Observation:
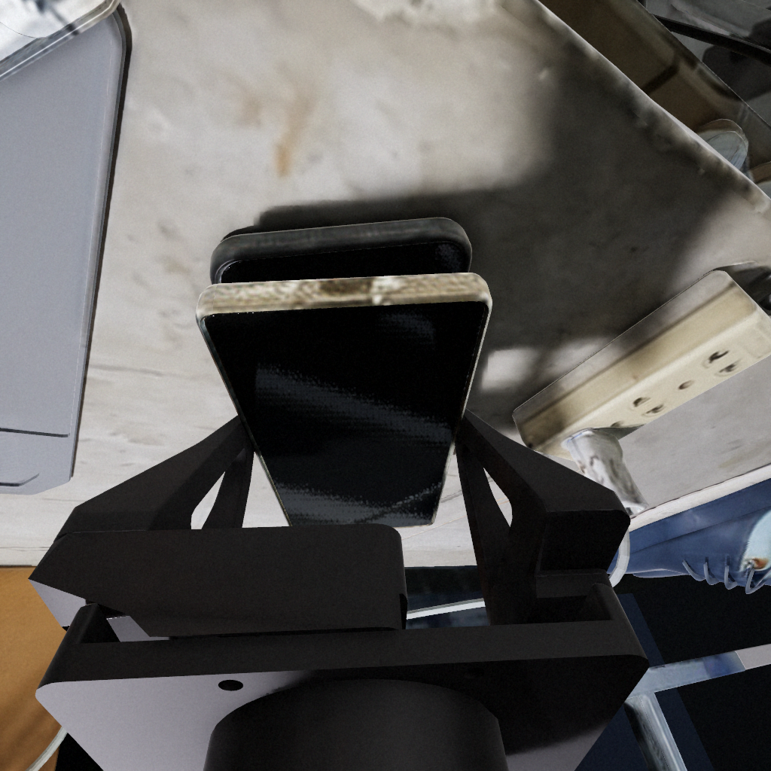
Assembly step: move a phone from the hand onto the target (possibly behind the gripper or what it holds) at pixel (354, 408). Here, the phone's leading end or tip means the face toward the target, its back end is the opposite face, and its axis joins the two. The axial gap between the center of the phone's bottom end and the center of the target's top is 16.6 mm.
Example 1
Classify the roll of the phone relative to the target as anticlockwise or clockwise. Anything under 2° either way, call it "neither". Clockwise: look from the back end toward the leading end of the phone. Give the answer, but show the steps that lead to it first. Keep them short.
Across its leading end, its midline runs from (262, 441) to (449, 429)
Matched to the target, that would run from (262, 441) to (449, 430)
So it's rolled about 1° anticlockwise
So: neither

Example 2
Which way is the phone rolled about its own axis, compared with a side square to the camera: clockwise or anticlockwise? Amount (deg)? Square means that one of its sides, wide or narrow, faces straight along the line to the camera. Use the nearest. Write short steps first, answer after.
Across its leading end, its midline runs from (262, 441) to (449, 429)
Square to the camera, that would run from (262, 440) to (449, 430)
So it's rolled about 1° anticlockwise
So: anticlockwise, 1°

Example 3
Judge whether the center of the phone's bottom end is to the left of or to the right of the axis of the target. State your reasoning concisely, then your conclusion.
Leading end at (357, 435), target at (354, 408)
Gap along the axis ≈ 16.6 mm
Pushed straight on, it lands at (351, 402)
Its miss has a component of 1.8 px to the left
Scale that way ≈ 2.32 px/mm
Offset = 1.8 / 2.32 = 0.8 mm
So: left

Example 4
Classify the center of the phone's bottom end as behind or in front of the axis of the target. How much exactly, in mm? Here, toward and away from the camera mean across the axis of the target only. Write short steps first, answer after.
Leading end at (357, 435), target at (354, 408)
Gap along the axis ≈ 16.6 mm
Pushed straight on, it lands at (351, 402)
Its miss has a component of 6.2 px toward the viewer
Scale that way ≈ 1.3 px/mm
Offset = 6.2 / 1.3 = 4.8 mm
So: in front, 4.8 mm

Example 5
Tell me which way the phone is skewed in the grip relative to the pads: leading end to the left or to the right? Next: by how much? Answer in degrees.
left, 2°
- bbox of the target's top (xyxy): [199, 232, 479, 500]
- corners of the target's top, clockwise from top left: (199, 257), (479, 232), (426, 479), (288, 500)
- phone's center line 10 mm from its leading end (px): (358, 457)
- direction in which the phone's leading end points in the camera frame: [-0.08, -0.80, 0.59]
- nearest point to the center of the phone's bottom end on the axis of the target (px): (359, 441)
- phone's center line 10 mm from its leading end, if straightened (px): (360, 457)
